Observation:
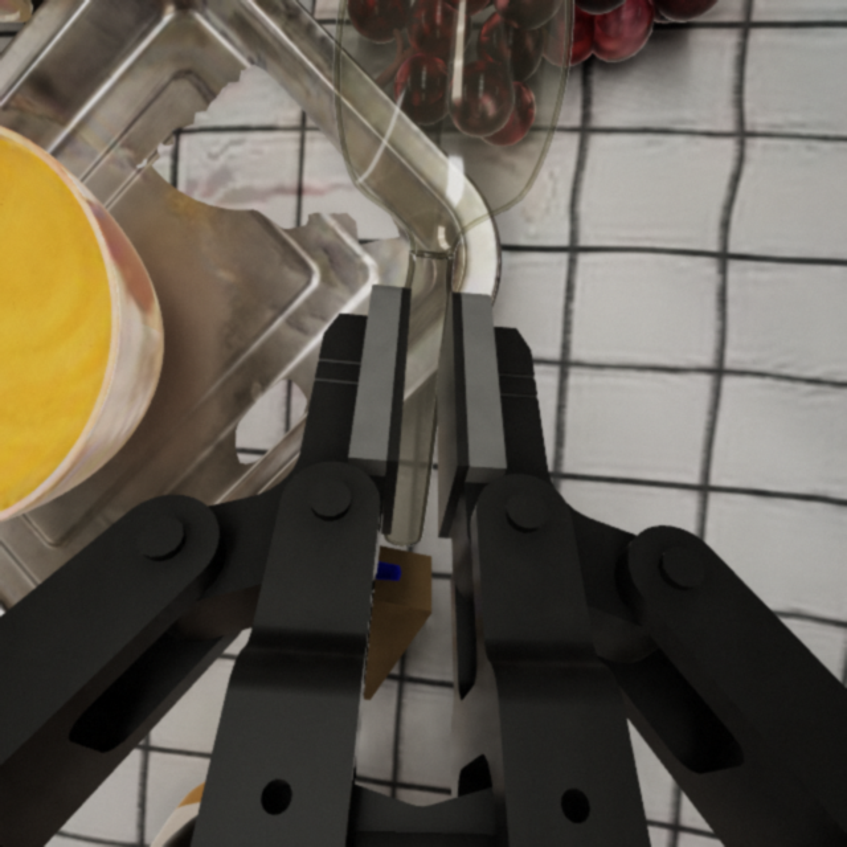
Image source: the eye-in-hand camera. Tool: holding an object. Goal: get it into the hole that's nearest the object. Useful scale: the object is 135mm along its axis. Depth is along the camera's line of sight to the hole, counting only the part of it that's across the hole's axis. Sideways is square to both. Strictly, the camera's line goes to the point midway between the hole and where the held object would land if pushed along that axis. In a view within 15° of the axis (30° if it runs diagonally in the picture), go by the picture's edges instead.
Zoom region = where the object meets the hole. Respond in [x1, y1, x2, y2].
[340, 460, 510, 630]
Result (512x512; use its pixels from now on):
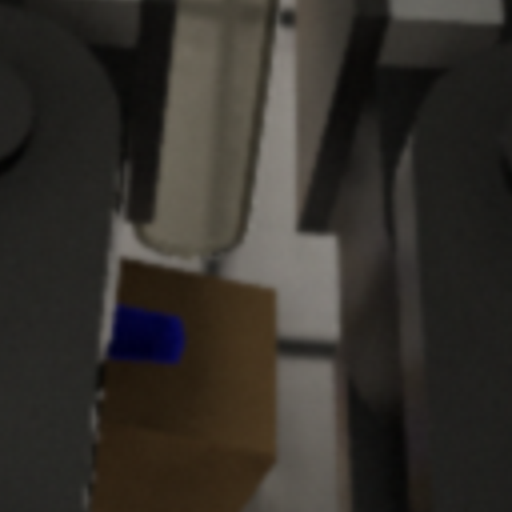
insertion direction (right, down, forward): [-0.33, 0.69, 0.64]
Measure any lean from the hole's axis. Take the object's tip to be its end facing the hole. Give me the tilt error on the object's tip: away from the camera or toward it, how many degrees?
Away from the camera, 6.5°
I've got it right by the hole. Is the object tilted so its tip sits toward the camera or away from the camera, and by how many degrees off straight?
Tip away from the camera, 6.5°
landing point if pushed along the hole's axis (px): [184, 261]
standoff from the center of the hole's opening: 0.7 mm
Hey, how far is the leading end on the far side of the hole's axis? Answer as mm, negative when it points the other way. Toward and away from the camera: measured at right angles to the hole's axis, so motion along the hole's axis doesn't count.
10.4
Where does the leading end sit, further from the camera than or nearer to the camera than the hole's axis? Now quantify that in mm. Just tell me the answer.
10.4 mm further
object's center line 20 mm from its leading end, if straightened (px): [262, 121]
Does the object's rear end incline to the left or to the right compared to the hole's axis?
left
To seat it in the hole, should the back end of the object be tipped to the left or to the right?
right
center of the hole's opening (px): [100, 328]
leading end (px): [187, 257]
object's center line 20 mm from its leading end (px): [200, 116]
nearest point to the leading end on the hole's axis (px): [103, 323]
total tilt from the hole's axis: 14.8°
